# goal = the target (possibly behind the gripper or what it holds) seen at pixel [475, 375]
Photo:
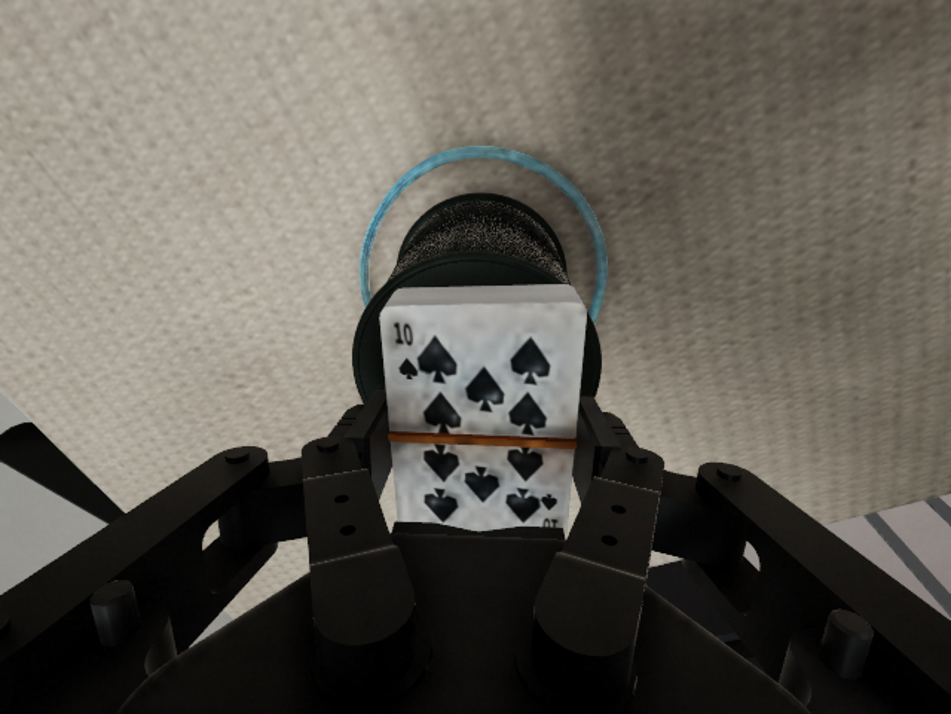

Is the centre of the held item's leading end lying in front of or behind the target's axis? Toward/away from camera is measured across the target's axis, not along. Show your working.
Leading end at (484,409), target at (475,375)
Gap along the axis ≈ 9.0 mm
Pushed straight on, it lands at (484,394)
Its miss has a component of 18.5 px away from the viewer
Scale that way ≈ 2.47 px/mm
Offset = 18.5 / 2.47 = 7.5 mm
Answer: Behind
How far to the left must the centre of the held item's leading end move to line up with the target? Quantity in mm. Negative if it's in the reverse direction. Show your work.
Leading end at (484,409), target at (475,375)
Gap along the axis ≈ 9.0 mm
Pushed straight on, it lands at (484,394)
Its miss has a component of 10.6 px to the right
Scale that way ≈ 2.91 px/mm
Offset = 10.6 / 2.91 = 3.6 mm
Answer: 3.6
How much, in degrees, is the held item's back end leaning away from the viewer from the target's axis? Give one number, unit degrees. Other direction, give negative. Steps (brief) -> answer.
If it were straight, the held item would be seen about 35° from end-on
It's seen about 30° from end-on
Its back end leans 35 - 30 = 5° toward the viewer, so its leading end points away from the viewer
Answer: -5
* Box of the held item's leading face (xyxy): [382, 283, 579, 508]
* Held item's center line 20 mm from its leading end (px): (482,443)
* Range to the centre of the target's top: 16.3 cm
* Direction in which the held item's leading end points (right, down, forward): [0.04, -0.40, 0.91]
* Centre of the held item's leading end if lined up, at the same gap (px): (474,389)
